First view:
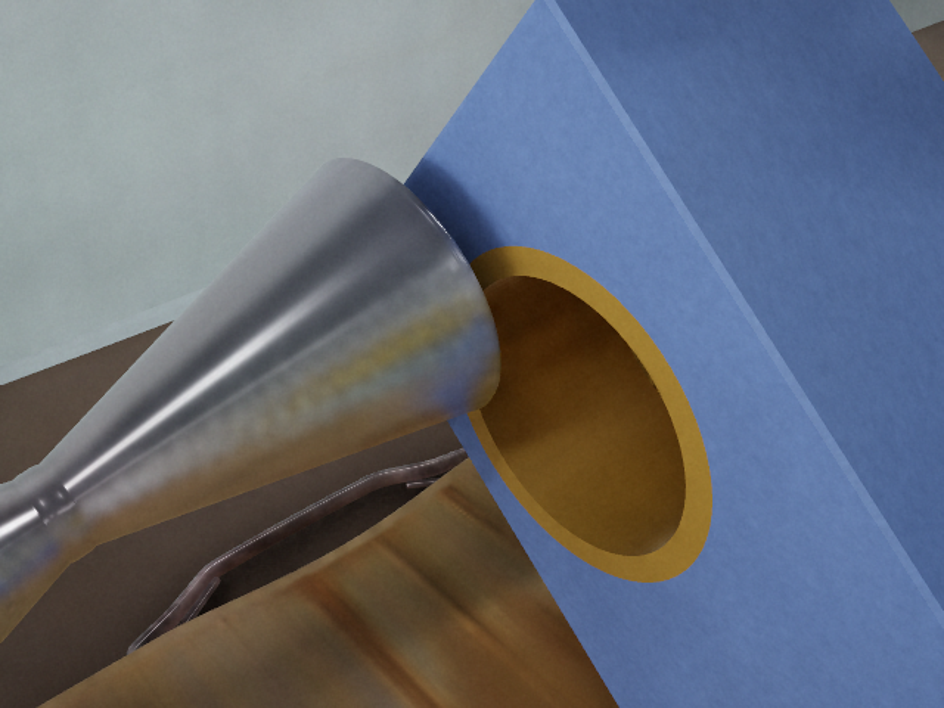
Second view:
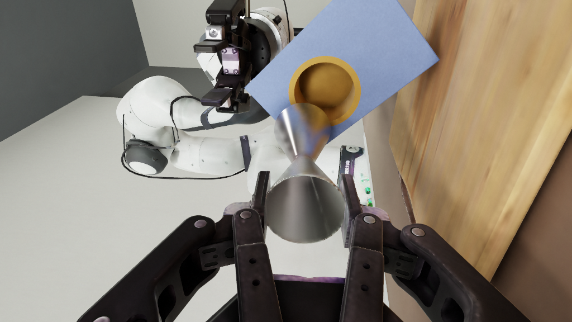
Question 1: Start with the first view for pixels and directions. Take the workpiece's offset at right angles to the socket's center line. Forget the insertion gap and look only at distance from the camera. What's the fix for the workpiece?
Move it toward the camera.
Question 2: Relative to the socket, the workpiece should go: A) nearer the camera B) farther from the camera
A
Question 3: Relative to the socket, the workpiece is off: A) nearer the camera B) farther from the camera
B
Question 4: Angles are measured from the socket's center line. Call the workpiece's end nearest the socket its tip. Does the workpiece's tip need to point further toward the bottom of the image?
Yes
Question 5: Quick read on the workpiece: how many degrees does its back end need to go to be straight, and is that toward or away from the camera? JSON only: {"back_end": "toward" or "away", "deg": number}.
{"back_end": "toward", "deg": 2}
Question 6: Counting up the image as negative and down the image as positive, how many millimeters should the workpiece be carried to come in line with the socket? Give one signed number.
+31 mm
